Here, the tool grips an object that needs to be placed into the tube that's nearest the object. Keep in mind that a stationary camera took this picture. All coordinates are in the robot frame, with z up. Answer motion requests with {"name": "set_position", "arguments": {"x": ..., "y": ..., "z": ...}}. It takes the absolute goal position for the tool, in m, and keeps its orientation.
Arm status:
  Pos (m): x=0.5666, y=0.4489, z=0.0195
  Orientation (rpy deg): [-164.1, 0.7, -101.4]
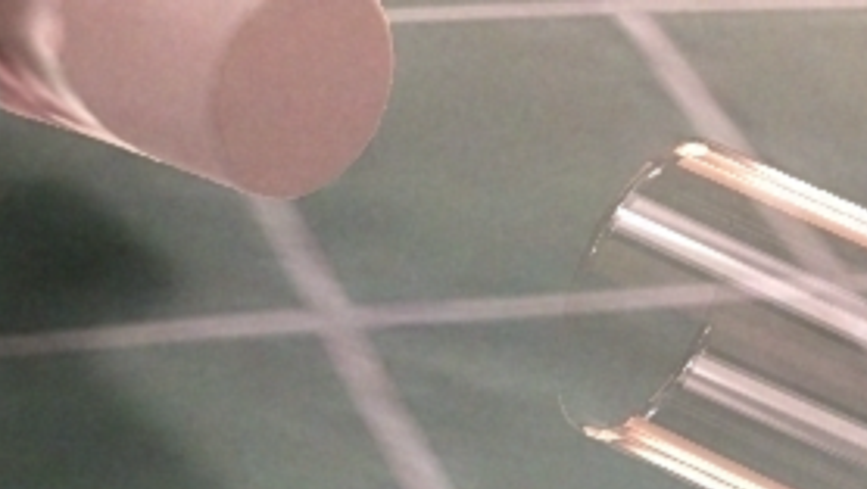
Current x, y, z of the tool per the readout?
x=0.5666, y=0.4489, z=0.0195
